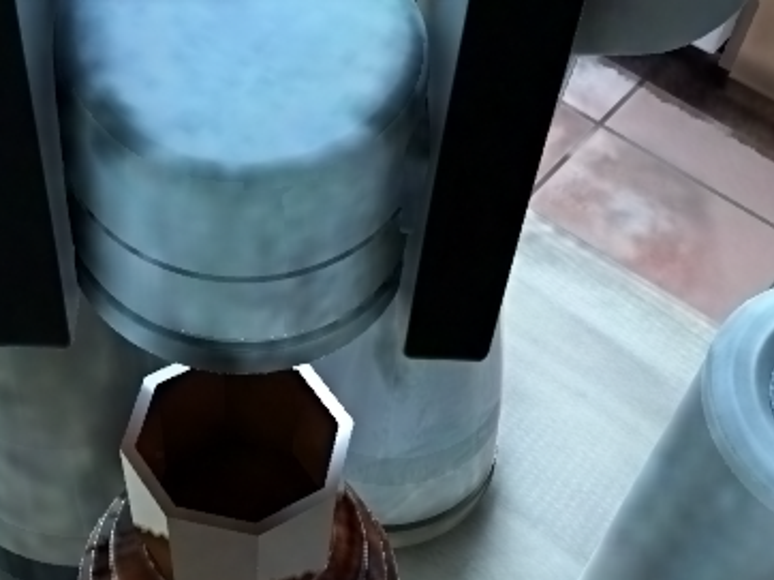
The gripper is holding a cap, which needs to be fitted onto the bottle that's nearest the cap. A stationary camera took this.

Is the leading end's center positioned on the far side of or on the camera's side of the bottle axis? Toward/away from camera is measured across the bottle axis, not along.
far side
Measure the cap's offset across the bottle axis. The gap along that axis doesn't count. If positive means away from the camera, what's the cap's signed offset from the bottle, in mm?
+4.0 mm
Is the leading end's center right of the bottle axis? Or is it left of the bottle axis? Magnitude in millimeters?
right, 0.4 mm
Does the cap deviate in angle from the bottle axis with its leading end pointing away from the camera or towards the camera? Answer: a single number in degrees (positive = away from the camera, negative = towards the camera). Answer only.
2
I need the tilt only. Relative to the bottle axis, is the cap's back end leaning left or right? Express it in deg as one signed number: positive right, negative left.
1
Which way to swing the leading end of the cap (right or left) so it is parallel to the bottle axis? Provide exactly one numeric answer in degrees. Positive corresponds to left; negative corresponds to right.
-1
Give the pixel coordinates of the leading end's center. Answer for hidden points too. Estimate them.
[240, 236]
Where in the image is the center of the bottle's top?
[238, 435]
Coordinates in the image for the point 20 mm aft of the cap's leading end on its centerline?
[242, 34]
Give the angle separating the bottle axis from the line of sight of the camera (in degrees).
35°
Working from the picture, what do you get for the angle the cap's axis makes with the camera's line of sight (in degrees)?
42°
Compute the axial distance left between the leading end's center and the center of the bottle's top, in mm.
24.0 mm
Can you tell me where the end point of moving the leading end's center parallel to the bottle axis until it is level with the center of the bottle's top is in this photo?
[241, 403]
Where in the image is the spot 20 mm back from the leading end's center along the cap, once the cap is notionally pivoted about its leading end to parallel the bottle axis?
[238, 26]
